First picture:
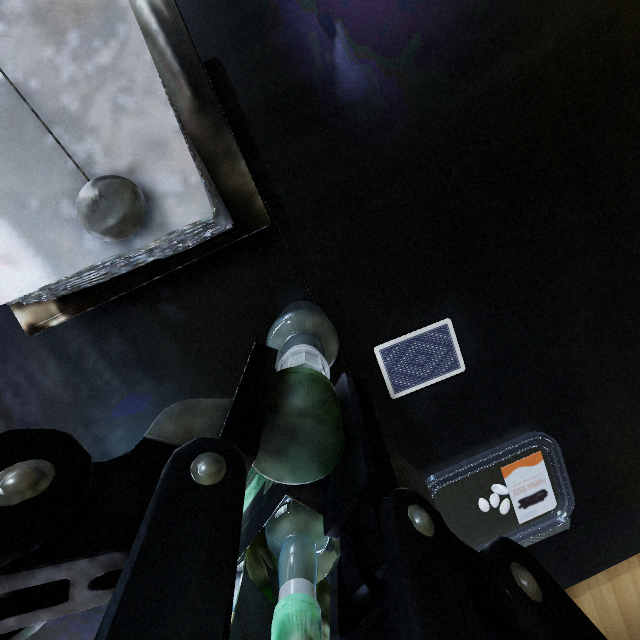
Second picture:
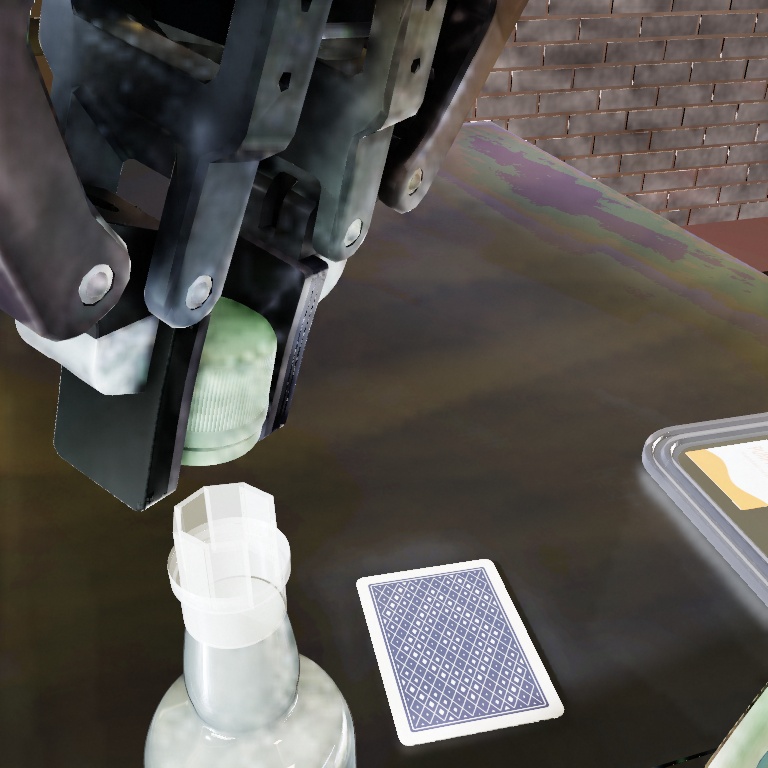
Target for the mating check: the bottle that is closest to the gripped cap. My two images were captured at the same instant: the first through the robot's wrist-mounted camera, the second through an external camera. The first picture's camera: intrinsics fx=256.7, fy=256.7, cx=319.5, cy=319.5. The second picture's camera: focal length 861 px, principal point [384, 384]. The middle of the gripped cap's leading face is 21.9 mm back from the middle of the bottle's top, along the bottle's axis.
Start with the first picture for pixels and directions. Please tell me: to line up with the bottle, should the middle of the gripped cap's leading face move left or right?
Right
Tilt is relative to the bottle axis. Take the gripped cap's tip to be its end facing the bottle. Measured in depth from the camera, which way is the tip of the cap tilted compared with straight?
Toward the camera
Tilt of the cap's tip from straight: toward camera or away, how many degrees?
Toward, 13°
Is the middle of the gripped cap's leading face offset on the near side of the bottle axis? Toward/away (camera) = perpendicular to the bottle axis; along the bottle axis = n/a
Yes
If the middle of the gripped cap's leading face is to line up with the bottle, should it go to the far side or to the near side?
Far side
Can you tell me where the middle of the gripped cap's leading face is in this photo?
[297, 399]
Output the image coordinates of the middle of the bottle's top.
[303, 383]
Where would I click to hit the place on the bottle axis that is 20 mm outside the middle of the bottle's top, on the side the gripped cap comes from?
[303, 407]
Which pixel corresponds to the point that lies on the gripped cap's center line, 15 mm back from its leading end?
[296, 435]
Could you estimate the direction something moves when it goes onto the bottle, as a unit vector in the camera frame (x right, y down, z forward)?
[-0.07, -0.14, 0.99]
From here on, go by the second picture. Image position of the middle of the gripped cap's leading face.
[191, 421]
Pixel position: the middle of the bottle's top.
[224, 513]
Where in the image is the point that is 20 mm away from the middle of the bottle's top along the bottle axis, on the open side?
[214, 426]
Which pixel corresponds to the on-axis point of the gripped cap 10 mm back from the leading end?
[197, 375]
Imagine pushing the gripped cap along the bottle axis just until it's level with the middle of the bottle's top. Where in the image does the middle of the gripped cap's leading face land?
[204, 518]
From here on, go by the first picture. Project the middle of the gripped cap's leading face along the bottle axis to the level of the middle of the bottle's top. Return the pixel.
[298, 375]
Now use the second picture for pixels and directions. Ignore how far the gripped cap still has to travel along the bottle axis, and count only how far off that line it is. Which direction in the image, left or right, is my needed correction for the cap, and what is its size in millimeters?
Right, 3.9 mm
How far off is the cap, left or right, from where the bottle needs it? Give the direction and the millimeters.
3.9 mm left
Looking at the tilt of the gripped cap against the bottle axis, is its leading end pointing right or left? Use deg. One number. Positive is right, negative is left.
-12
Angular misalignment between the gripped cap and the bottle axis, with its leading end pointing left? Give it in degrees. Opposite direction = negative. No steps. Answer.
12
